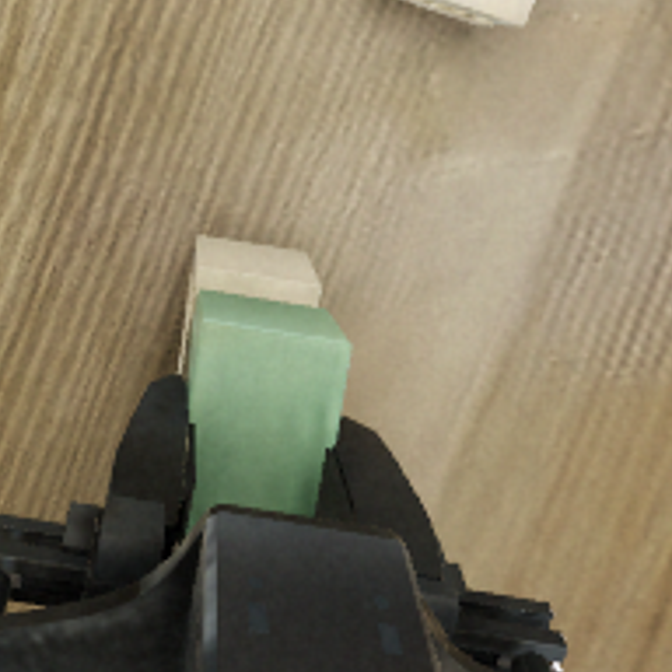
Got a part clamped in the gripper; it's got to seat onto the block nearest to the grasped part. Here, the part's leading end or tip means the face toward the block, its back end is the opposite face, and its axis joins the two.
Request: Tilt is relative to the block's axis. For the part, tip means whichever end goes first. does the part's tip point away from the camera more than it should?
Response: yes
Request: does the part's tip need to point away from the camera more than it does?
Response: no
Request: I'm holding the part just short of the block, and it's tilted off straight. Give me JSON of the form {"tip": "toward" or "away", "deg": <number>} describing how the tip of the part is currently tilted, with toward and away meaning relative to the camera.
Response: {"tip": "away", "deg": 5}
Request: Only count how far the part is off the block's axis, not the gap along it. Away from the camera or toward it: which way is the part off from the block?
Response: away
